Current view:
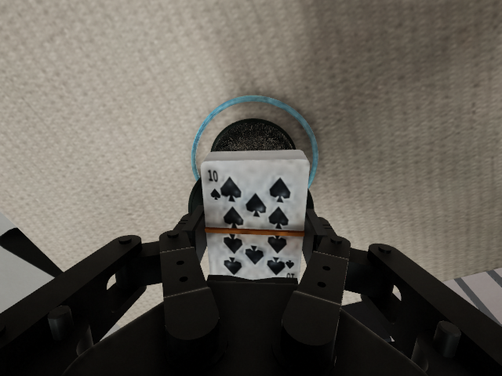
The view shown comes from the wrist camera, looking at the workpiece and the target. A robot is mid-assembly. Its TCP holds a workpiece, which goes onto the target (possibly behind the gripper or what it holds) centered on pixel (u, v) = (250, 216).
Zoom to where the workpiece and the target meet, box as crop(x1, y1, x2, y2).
crop(160, 60, 400, 300)
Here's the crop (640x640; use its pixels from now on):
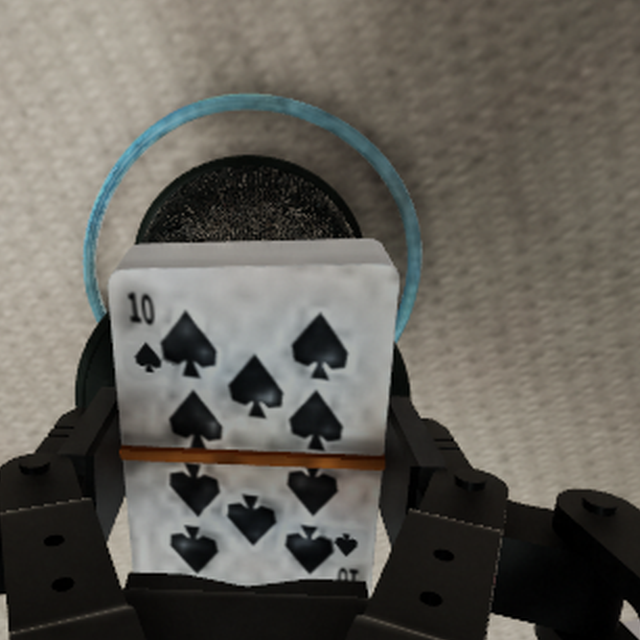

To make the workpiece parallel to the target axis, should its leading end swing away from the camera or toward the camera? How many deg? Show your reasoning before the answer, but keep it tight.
If it were straight, the workpiece would be seen about 35° from end-on
It's seen about 30° from end-on
Its tail end leans 35 - 30 = 5° toward the camera, so its leading end points away from the camera
Final answer: 5° toward

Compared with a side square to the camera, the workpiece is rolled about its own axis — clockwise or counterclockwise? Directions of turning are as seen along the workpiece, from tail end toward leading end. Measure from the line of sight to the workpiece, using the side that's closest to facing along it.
Counterclockwise

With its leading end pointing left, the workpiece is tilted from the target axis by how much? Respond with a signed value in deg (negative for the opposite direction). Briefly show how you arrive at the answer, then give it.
Leading end at (254,414)
20 mm back along its center line: (252,462)
If it were straight, that would be at (252,469)
The difference has a component of 0.4 px right
At about 4.8 px/mm, that's 0.4 / 4.8 = 0.1 mm
Its tail end leans asin(0.1 / 20) = 0° that way
Final answer: 0

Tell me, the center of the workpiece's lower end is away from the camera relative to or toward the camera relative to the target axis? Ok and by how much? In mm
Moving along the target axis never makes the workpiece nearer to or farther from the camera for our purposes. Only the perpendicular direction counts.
7.7 mm toward

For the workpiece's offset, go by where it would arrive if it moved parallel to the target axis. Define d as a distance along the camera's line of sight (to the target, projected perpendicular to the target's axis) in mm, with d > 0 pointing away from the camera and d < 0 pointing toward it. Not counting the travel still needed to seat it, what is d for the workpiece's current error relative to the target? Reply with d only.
-7.7

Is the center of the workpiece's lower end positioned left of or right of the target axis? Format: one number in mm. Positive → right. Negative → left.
3.2
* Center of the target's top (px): (241,417)
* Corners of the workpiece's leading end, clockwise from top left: (111,243), (389,237), (372,554), (147,554)
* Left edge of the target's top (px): (73,406)
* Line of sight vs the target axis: 35°
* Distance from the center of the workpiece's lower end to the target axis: 8.3 mm
